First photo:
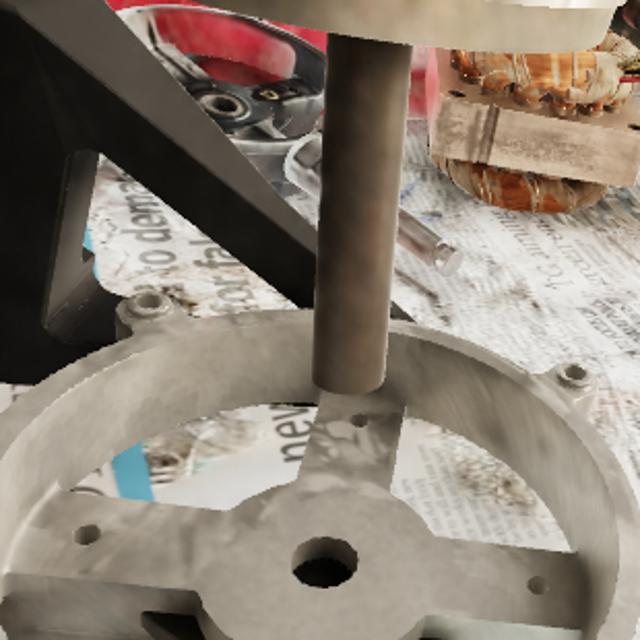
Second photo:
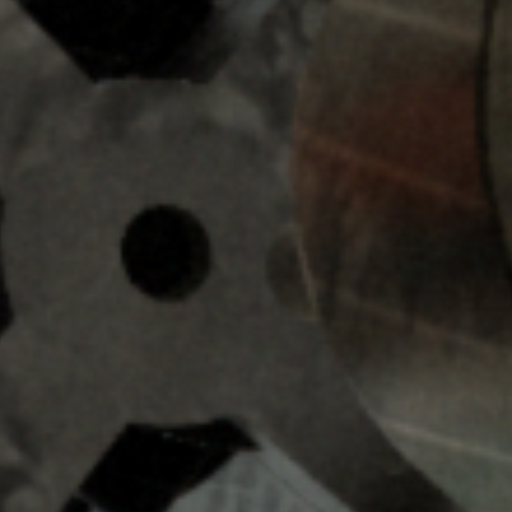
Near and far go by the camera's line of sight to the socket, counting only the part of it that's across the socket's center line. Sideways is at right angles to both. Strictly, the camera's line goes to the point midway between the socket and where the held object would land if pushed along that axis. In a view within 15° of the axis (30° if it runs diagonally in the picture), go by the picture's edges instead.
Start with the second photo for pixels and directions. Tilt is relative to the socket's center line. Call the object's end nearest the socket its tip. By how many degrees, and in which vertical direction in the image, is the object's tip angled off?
8° down
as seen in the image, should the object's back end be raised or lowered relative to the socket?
it should be lowered.
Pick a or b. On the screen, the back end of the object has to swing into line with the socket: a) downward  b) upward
a
